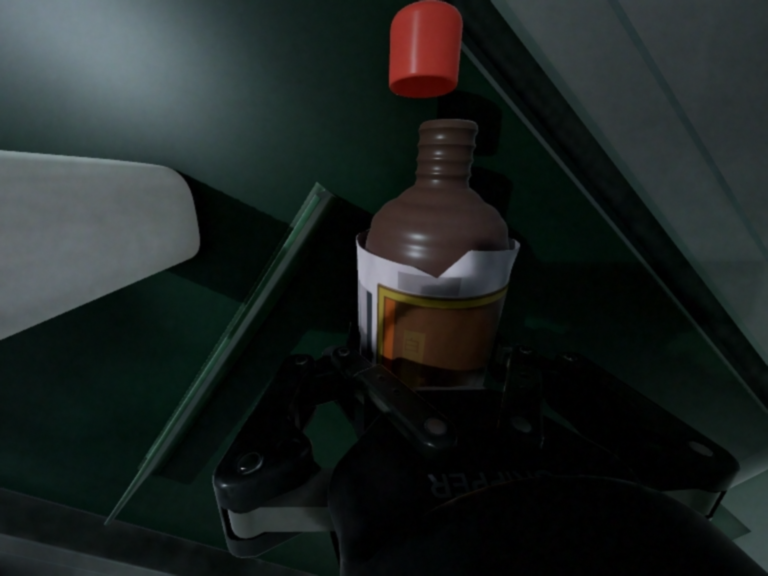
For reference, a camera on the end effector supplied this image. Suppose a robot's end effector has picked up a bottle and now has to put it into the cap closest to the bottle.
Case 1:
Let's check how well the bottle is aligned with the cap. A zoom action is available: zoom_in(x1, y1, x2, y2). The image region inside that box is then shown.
zoom_in(270, 0, 580, 310)
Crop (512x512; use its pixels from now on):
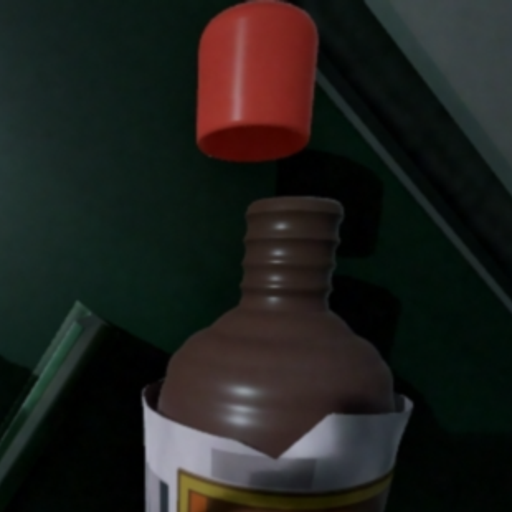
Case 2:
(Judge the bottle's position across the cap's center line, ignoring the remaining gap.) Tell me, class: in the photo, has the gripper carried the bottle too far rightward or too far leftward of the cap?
It has carried it too far rightward.
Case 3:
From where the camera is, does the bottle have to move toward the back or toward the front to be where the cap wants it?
back
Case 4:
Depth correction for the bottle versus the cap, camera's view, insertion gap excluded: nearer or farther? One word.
farther
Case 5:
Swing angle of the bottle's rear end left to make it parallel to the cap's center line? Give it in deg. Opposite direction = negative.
-1.4
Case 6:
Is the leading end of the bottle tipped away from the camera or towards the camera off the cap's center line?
towards
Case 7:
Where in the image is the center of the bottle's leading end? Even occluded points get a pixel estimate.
(294, 204)
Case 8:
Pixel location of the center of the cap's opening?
(251, 145)
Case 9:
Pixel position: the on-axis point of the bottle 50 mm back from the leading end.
(271, 401)
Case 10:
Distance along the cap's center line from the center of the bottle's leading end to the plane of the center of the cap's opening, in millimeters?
13.4 mm
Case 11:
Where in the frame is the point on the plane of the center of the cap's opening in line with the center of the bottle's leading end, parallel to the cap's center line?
(301, 137)
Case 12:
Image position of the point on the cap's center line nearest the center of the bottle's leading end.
(248, 208)
